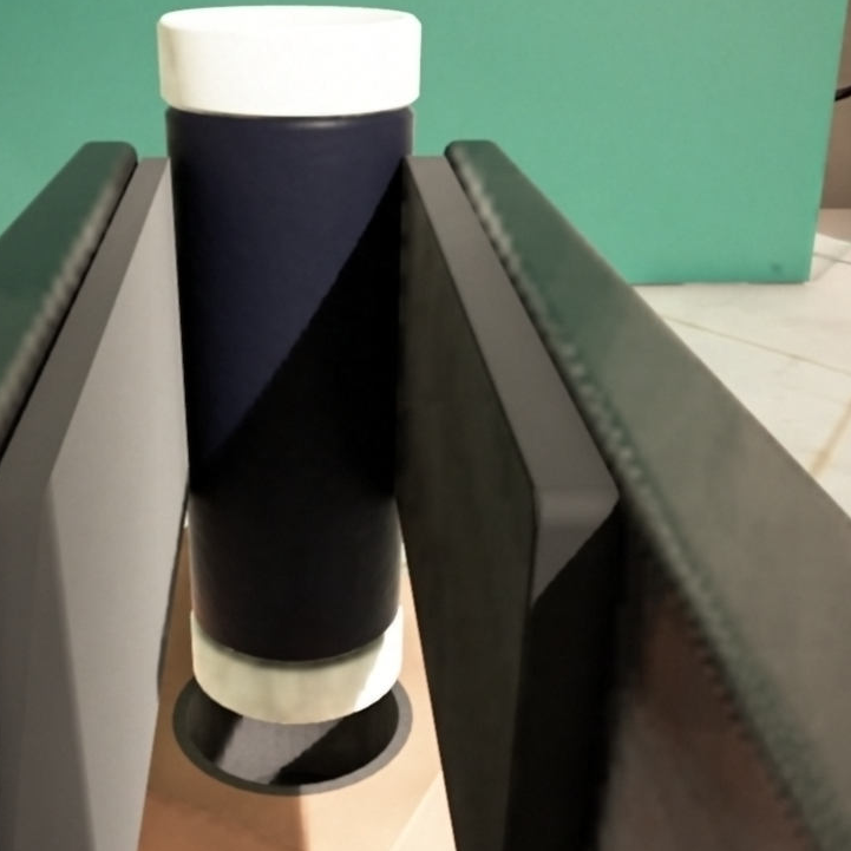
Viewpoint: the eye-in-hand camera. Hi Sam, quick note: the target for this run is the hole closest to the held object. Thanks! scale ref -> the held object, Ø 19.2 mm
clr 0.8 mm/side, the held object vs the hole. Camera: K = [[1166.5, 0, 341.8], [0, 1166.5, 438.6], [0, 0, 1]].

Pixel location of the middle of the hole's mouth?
(293, 711)
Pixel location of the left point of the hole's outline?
(186, 713)
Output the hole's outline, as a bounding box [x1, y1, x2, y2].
[186, 648, 399, 785]
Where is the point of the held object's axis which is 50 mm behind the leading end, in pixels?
(290, 112)
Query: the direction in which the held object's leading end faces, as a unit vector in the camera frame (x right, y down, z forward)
[-0.01, 0.91, 0.41]
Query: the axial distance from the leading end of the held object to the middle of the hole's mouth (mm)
7 mm
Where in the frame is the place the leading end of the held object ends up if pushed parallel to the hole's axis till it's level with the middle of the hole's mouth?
(297, 725)
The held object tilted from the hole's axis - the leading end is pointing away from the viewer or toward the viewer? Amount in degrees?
toward, 1°
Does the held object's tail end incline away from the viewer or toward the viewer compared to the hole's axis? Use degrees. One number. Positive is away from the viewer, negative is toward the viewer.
1
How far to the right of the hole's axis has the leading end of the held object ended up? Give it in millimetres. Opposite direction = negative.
0
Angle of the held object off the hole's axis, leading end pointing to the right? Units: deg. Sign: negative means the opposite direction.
0
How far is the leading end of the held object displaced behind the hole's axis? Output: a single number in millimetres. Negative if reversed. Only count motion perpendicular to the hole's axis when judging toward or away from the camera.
-2
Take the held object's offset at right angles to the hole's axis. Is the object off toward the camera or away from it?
toward
